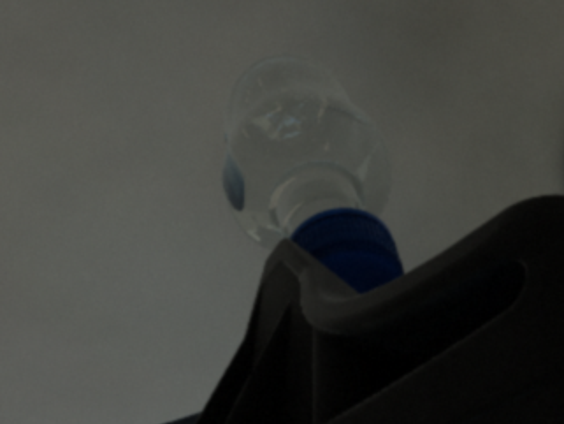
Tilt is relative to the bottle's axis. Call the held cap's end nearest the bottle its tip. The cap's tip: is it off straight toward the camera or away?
Toward, by 4°.
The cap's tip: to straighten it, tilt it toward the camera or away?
Away, by 4°.
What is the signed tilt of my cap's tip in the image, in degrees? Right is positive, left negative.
4°
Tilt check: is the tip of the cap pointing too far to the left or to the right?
right
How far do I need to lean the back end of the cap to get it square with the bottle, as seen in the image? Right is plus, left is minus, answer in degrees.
4°
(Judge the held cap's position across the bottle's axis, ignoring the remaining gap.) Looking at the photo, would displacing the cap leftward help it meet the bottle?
Yes
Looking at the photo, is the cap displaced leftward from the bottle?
No
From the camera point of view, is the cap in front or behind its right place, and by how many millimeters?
Behind, 3 mm
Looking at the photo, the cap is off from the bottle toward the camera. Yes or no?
No
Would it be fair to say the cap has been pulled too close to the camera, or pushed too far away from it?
pushed
